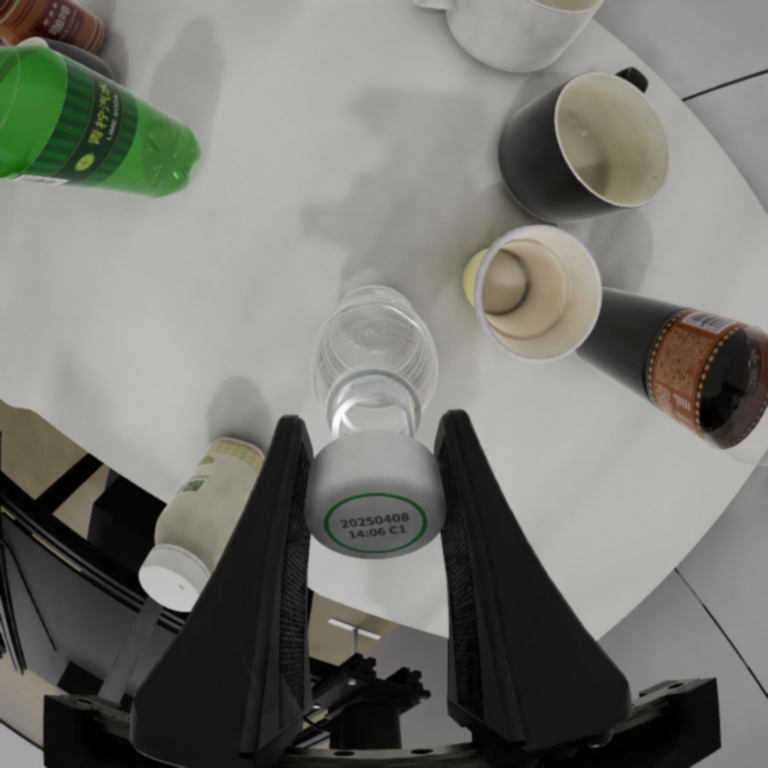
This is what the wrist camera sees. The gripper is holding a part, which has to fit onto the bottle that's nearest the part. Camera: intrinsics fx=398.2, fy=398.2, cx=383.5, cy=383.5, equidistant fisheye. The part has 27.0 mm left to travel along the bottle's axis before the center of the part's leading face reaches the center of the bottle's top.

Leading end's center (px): [374, 478]
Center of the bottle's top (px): [373, 431]
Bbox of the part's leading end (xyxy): [309, 429, 439, 517]
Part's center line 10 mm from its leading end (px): [375, 511]
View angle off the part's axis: 47 deg
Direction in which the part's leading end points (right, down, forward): [-0.04, -0.55, 0.83]
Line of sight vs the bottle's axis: 26 deg
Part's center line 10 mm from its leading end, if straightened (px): [374, 502]
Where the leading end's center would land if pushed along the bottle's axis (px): [374, 430]
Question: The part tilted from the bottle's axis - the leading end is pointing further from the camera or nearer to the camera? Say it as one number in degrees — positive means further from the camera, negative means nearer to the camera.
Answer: -14
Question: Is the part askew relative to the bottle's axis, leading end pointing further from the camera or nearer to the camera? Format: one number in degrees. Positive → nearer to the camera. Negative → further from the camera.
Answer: 14
